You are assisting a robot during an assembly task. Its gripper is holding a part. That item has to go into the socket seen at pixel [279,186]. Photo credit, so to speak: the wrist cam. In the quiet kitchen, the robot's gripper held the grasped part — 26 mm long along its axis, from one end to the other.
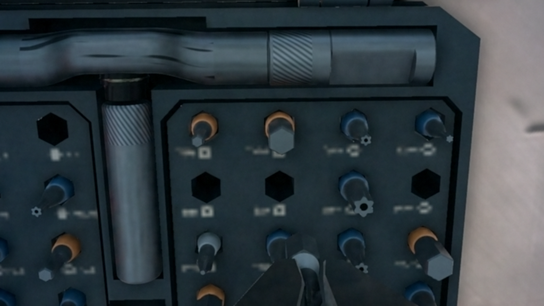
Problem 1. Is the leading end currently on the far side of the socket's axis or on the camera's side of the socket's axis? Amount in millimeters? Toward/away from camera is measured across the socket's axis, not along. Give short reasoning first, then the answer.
Leading end at (300, 245), socket at (279, 186)
Gap along the axis ≈ 19.2 mm
Pushed straight in, it lands at (294, 212)
Its miss has a component of 28.1 px away from the camera
Scale that way ≈ 3.84 px/mm
Offset = 28.1 / 3.84 = 7.3 mm
Answer: far side, 7.3 mm

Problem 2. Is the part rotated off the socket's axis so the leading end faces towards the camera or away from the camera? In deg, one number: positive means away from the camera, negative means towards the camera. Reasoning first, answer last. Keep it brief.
If it were straight, the part would be seen about 25° from end-on
It's seen about 26° from end-on
Its rear end leans 26 - 25 = 1° away from the camera, so its leading end points towards the camera
Answer: -1
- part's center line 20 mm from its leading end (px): (308, 294)
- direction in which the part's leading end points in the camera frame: [-0.02, -0.27, 0.96]
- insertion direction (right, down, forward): [-0.02, -0.26, 0.96]
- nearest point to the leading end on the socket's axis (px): (282, 215)
